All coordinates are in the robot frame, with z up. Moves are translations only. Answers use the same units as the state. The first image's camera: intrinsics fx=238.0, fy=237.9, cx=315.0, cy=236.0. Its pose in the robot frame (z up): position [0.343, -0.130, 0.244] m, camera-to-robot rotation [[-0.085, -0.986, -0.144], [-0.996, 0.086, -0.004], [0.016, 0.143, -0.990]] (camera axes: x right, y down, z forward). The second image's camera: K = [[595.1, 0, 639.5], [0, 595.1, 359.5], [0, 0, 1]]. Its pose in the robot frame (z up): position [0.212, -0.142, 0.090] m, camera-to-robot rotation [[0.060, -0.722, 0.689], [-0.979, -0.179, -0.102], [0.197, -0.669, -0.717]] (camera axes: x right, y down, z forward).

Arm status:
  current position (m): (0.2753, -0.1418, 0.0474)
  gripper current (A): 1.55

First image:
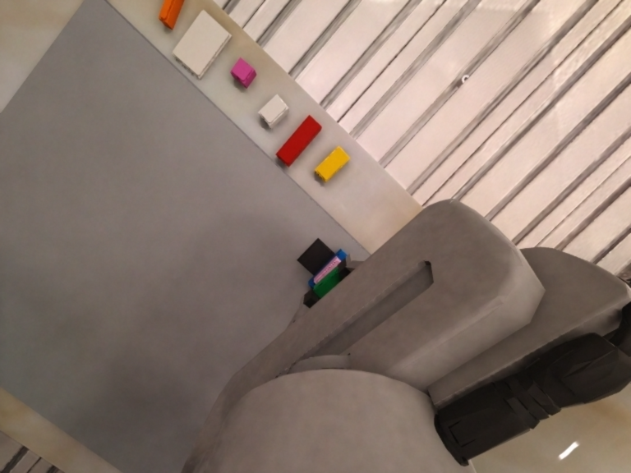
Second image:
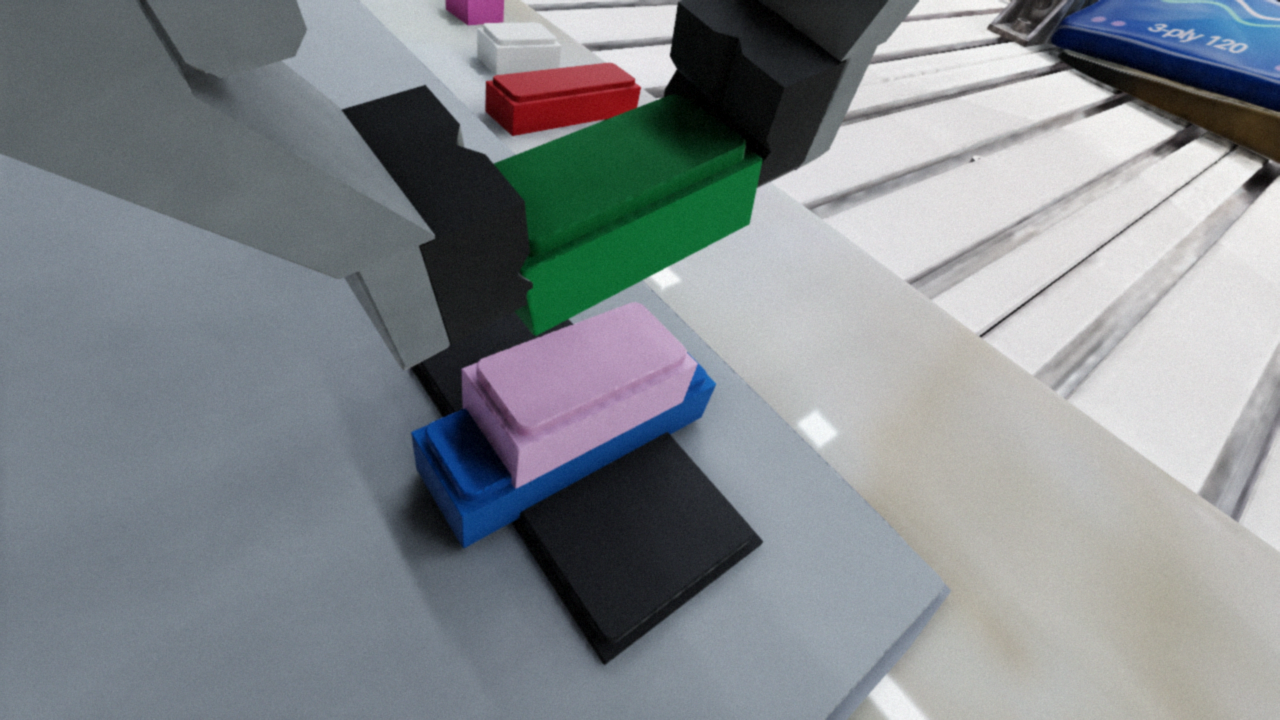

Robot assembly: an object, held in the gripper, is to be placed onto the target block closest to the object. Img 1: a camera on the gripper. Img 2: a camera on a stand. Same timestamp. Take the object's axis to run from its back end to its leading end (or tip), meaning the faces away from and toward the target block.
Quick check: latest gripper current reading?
1.55 A

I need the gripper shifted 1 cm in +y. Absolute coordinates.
(0.2753, -0.1318, 0.0474)

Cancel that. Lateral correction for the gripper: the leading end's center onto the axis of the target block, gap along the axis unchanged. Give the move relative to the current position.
(-0.0024, 0.0003, 0.0000)
